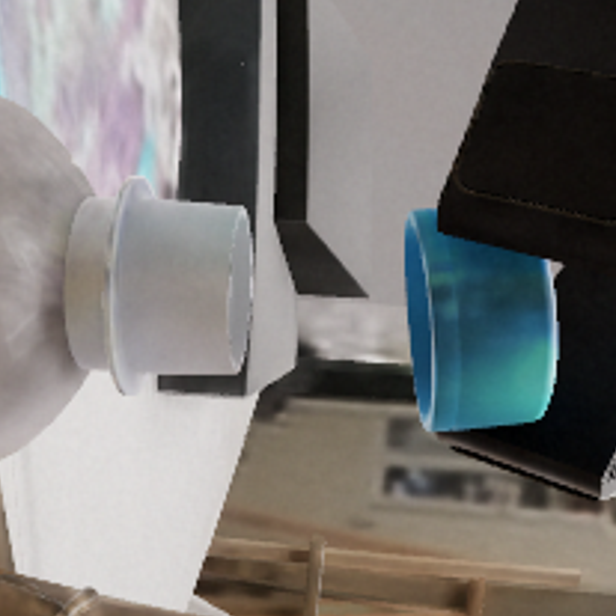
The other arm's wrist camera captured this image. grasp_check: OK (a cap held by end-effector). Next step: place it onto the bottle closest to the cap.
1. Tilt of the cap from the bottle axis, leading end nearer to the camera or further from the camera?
Nearer

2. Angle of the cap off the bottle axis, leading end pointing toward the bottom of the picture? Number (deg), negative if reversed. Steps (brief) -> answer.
Leading end at [418, 321]
10 mm back along its center line: [486, 315]
If it were straight, that would be at [487, 325]
The difference has a component of 9.6 px toward the top of the picture
At about 7.23 px/mm, that's 9.6 / 7.23 = 1.3 mm
Its back end leans asin(1.3 / 10) = 7° that way, so its leading end points toward the bottom of the picture
Answer: +7
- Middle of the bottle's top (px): [240, 290]
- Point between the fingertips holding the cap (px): [525, 356]
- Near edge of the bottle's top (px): [227, 289]
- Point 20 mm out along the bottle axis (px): [374, 297]

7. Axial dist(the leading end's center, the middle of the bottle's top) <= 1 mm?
No
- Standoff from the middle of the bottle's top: 26.6 mm
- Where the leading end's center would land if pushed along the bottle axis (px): [235, 310]
